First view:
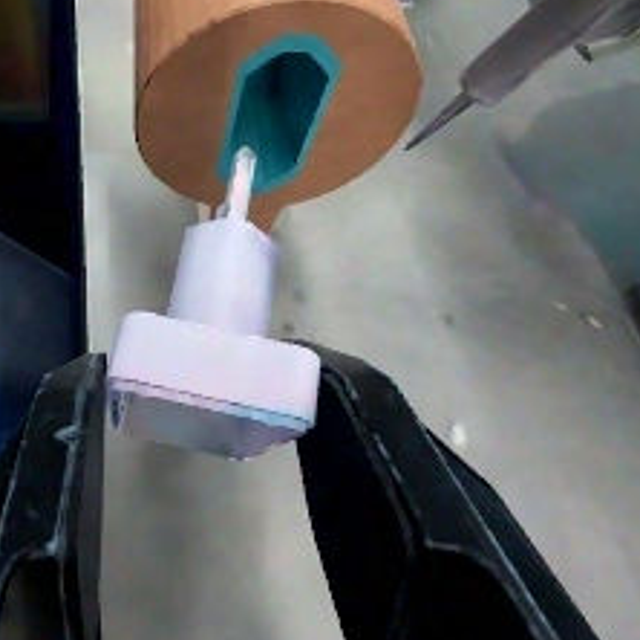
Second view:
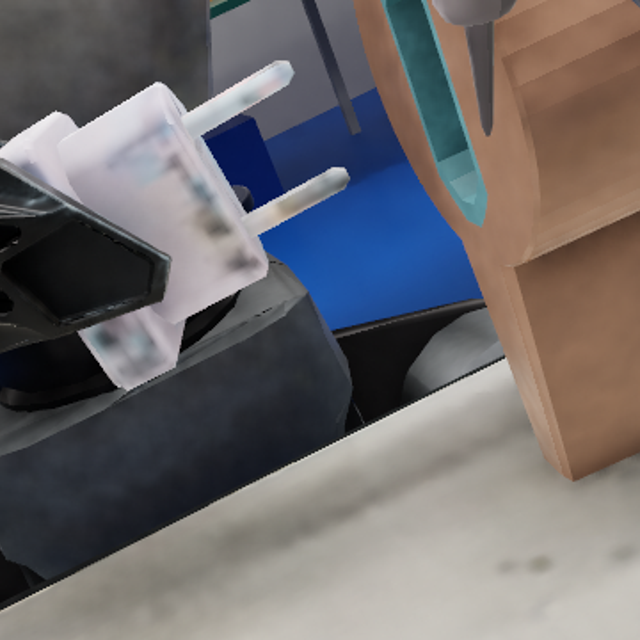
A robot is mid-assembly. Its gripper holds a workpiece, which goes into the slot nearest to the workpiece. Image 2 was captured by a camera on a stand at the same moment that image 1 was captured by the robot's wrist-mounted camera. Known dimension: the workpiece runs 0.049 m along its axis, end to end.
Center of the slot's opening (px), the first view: (272, 126)
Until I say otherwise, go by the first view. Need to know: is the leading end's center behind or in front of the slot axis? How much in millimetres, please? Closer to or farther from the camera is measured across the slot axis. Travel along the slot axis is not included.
3.6 mm in front
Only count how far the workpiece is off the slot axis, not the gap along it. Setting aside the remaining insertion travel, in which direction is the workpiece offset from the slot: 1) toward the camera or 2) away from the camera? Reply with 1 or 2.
1
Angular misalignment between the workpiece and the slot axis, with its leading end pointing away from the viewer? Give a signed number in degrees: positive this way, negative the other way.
-3.1
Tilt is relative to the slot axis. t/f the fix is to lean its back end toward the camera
true
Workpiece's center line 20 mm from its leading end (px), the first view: (219, 273)
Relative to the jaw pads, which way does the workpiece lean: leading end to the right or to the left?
Right
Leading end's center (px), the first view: (235, 180)
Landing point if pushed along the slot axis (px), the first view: (229, 122)
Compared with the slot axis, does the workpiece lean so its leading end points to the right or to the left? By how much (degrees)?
13.9° right
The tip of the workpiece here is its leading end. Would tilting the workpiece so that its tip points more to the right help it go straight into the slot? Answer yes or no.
no
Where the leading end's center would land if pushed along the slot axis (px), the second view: (408, 80)
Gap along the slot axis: 15.1 mm
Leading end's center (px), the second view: (320, 121)
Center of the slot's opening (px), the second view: (431, 90)
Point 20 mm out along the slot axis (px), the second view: (306, 147)
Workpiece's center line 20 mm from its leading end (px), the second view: (210, 183)
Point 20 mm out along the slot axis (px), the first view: (284, 204)
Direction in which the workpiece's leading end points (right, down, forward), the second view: [0.86, -0.43, -0.27]
